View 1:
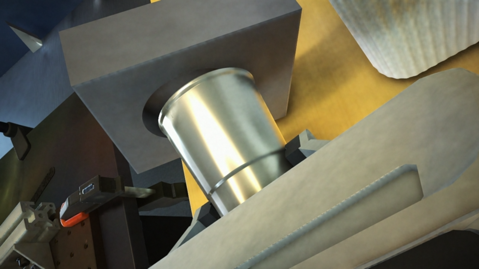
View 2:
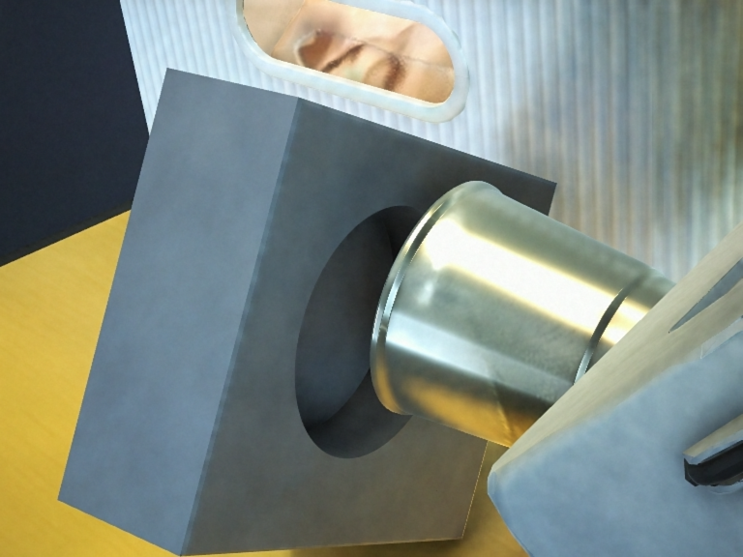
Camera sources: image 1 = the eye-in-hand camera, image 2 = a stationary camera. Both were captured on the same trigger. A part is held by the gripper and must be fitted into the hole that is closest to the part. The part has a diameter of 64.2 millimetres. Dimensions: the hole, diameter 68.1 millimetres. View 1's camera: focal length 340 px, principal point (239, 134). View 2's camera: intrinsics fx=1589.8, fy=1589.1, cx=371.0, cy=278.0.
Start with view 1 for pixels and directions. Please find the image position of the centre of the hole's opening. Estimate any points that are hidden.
(194, 106)

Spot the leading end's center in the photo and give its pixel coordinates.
(207, 104)

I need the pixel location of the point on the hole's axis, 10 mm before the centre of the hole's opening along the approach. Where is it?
(199, 118)

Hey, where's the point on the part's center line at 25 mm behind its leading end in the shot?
(226, 137)

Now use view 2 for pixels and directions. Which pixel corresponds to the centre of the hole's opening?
(379, 333)

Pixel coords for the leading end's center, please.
(440, 297)

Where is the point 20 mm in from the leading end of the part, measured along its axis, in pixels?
(505, 324)

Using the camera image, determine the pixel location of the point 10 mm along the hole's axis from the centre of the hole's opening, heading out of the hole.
(410, 343)

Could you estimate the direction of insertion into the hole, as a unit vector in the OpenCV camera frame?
[-0.79, -0.24, 0.56]

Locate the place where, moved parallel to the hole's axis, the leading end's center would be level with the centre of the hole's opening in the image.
(406, 287)

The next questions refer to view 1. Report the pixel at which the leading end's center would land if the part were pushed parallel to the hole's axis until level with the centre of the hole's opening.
(201, 91)

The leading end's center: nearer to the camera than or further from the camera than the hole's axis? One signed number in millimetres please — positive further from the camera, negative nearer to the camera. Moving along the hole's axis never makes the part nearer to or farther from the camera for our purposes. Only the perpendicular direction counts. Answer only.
-12.2

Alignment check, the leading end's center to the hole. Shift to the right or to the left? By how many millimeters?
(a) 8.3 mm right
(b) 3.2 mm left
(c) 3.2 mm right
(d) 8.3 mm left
d

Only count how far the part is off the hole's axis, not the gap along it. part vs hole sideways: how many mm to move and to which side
8.3 mm, left

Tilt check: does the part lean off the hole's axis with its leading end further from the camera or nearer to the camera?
nearer

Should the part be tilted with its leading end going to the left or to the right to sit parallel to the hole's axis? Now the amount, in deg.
5° right

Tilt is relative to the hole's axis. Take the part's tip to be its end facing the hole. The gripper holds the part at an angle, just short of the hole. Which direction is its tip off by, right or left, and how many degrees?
Left, 5 degrees

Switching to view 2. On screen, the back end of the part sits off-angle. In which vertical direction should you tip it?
Up

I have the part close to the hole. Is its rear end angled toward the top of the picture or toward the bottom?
Bottom
